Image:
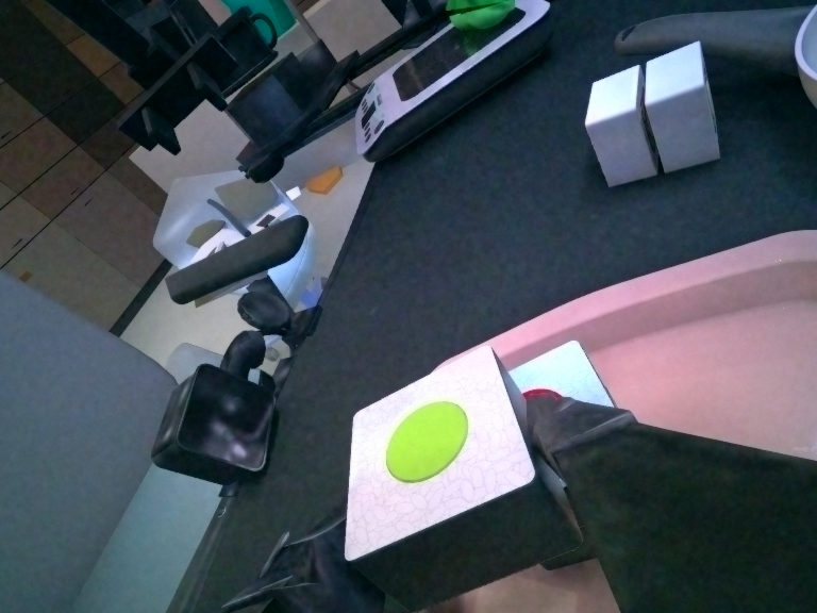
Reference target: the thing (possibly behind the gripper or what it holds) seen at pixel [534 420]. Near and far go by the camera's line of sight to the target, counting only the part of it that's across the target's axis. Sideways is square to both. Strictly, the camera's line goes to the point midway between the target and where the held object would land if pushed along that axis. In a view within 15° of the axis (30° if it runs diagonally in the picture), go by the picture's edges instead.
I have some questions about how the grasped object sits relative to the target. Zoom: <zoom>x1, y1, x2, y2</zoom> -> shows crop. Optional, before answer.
<zoom>280, 153, 740, 613</zoom>
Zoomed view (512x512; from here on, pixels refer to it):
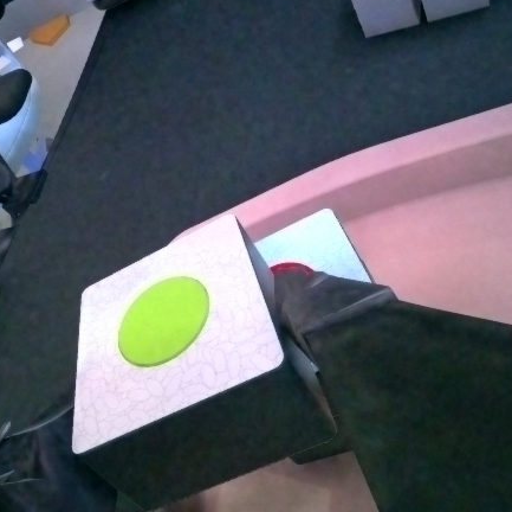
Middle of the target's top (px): [282, 297]
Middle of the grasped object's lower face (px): [217, 383]
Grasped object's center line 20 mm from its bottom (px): [165, 322]
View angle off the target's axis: 36.3 degrees
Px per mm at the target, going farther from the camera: 3.9
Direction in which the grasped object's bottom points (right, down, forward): [0.53, 0.72, 0.45]
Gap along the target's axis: 0.93 cm
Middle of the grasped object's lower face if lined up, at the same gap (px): [265, 276]
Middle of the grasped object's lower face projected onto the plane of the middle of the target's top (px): [238, 402]
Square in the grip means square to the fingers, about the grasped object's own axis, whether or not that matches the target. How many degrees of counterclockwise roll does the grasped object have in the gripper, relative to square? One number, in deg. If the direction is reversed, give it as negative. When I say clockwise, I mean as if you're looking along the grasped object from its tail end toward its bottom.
0.6
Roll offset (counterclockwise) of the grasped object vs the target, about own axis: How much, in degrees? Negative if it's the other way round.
2.3
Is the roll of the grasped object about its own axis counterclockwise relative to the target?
Yes
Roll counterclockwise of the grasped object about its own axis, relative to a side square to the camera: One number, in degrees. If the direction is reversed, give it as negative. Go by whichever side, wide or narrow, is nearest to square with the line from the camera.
-24.4
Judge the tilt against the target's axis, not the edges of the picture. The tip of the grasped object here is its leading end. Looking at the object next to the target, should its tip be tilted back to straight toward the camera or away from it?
Its tip should be tilted back away from the camera.
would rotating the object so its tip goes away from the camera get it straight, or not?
yes
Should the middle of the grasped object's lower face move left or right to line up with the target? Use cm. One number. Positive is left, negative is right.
-2.19
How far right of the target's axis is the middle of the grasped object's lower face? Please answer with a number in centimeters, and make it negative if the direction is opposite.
-2.19
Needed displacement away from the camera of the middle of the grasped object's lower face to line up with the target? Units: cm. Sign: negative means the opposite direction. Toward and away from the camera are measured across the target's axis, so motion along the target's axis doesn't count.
1.02
